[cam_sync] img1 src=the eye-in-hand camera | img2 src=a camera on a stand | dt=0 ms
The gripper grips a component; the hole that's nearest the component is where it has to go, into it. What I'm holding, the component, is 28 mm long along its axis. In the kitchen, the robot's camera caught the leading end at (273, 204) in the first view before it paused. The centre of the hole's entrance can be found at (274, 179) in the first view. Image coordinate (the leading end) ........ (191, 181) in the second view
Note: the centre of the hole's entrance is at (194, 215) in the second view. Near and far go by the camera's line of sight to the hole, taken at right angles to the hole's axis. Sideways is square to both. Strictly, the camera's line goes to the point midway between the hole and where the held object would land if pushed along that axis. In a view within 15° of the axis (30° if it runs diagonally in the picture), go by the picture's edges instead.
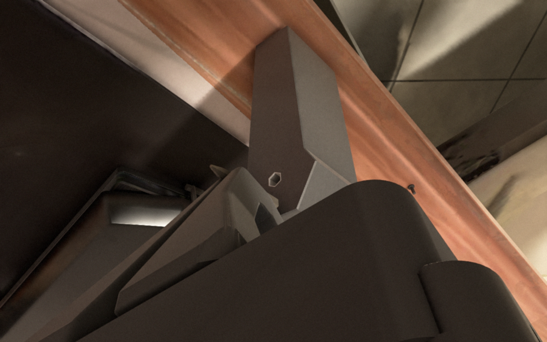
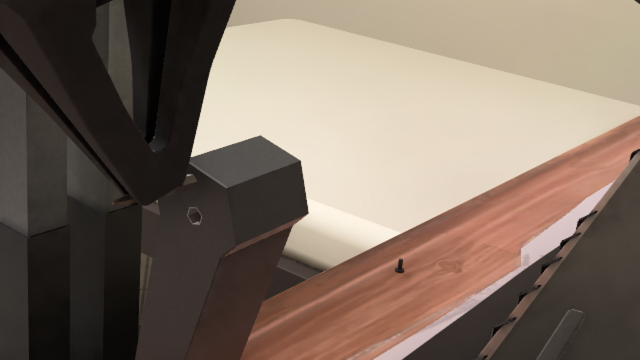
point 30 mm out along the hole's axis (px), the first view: (208, 135)
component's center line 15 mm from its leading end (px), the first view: (241, 185)
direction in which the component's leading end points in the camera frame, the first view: [0.60, 0.42, 0.68]
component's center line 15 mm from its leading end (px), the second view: (151, 192)
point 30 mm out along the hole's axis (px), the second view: (114, 247)
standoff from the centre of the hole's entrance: 3 mm
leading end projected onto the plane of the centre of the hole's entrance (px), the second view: (199, 178)
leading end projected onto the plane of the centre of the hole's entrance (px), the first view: (279, 208)
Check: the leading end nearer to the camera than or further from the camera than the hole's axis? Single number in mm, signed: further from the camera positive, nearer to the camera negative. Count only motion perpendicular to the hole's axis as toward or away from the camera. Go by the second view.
-7
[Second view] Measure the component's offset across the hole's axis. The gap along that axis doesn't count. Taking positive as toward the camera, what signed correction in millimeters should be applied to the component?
-7 mm
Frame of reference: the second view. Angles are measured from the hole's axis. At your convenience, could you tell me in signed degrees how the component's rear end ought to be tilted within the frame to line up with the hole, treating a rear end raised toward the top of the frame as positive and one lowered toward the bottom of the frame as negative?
-3°
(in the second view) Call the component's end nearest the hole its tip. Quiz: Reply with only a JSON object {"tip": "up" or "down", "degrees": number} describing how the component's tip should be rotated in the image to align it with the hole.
{"tip": "up", "degrees": 3}
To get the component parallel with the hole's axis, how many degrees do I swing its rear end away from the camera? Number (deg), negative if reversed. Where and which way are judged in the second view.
0
